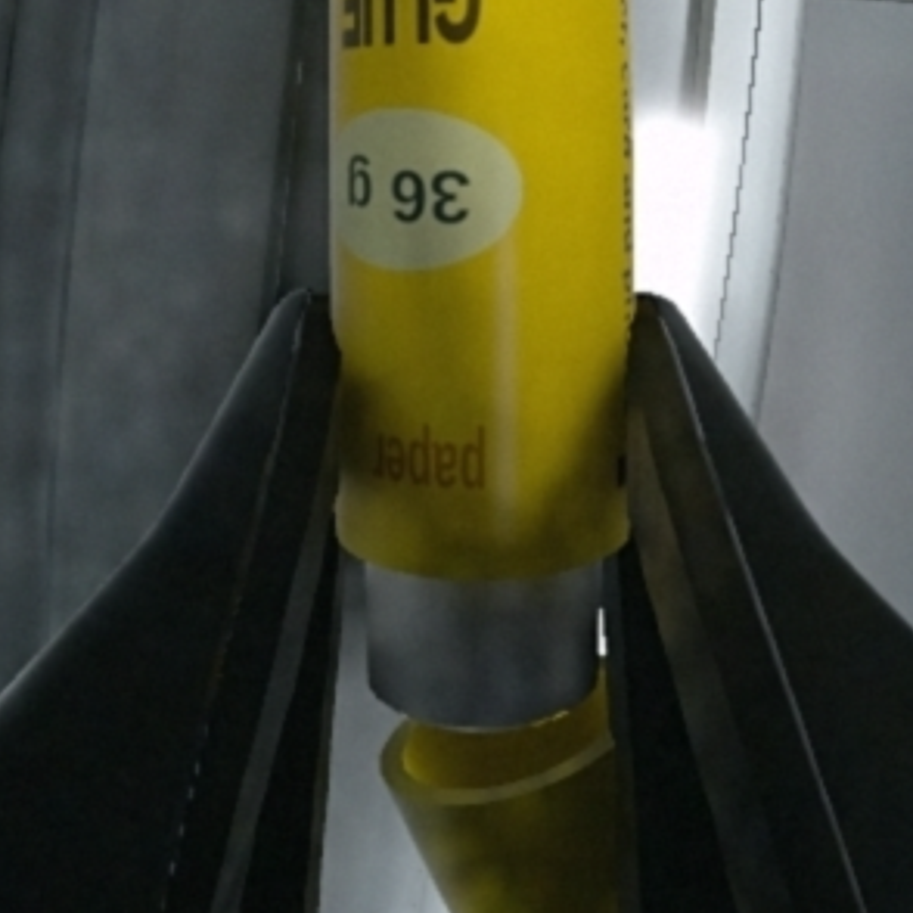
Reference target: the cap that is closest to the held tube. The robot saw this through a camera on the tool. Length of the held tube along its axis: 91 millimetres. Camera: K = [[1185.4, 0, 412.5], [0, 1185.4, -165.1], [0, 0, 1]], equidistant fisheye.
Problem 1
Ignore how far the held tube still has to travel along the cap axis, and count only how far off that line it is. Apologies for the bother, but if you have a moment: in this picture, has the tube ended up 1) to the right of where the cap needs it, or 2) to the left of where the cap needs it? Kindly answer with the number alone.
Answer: 2
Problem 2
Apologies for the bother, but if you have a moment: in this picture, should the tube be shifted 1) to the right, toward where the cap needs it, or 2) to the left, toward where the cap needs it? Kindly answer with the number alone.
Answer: 1
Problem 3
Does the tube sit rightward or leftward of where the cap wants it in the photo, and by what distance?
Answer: Leftward, 1.0 mm
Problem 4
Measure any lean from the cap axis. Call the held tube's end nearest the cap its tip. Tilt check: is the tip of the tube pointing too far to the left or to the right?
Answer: left
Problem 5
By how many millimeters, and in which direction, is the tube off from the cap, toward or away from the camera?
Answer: 5.3 mm toward the camera
